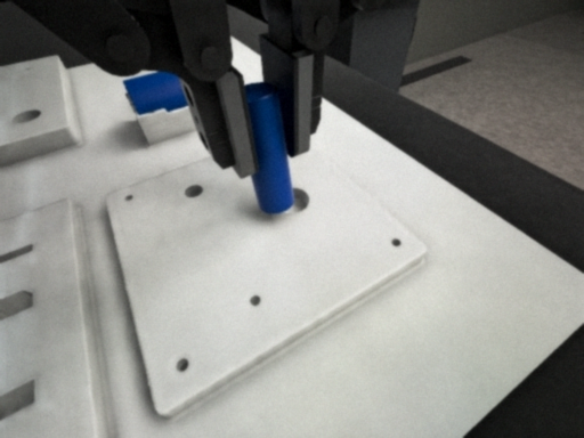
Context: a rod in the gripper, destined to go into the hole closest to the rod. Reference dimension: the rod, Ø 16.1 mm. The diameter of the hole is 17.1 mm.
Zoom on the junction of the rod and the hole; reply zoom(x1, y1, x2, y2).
zoom(170, 70, 380, 280)
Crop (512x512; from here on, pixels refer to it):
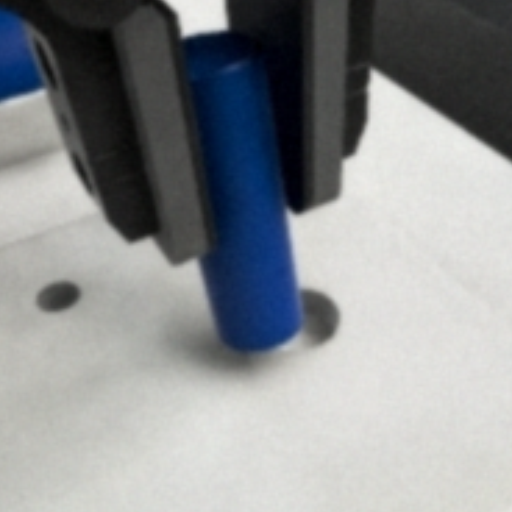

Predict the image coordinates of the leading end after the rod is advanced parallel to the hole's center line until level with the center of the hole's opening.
[262, 344]

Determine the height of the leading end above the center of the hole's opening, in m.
0.006 m

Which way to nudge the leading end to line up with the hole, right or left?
Right

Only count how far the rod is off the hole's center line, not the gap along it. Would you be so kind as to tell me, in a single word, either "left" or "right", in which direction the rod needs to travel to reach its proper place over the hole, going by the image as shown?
right

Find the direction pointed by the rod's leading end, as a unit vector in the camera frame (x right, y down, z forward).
[0.12, 0.72, 0.69]

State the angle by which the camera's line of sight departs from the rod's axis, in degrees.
50 degrees

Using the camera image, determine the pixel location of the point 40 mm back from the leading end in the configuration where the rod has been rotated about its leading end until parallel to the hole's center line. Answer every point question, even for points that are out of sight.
[237, 124]

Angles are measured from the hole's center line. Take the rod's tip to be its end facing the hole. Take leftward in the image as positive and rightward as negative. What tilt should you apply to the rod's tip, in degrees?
4°

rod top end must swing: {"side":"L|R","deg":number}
{"side":"R","deg":4}

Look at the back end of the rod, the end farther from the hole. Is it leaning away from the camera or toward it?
Away

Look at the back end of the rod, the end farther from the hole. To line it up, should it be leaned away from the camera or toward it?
Toward it

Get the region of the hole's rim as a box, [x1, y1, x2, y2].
[251, 288, 339, 349]

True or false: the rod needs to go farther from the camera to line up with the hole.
True

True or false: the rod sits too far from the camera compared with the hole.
False

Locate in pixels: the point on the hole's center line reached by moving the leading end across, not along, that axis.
[294, 296]

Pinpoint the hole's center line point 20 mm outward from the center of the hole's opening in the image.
[290, 236]

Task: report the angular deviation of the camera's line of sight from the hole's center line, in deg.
46 degrees

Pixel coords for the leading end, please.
[259, 323]

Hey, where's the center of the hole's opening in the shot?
[295, 317]
